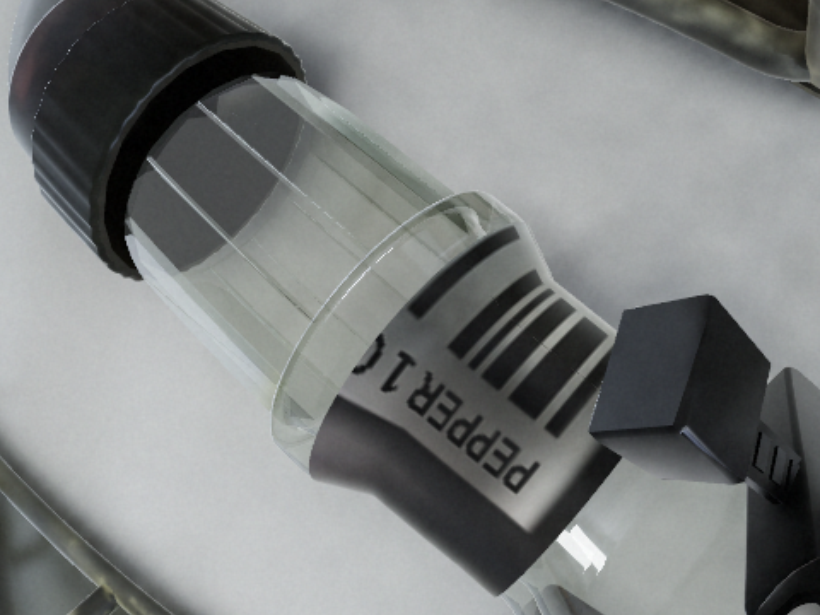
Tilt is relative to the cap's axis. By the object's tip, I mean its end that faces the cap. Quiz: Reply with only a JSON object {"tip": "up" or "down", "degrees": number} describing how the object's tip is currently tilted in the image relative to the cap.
{"tip": "up", "degrees": 3.1}
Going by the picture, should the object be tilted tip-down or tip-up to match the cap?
tip-down
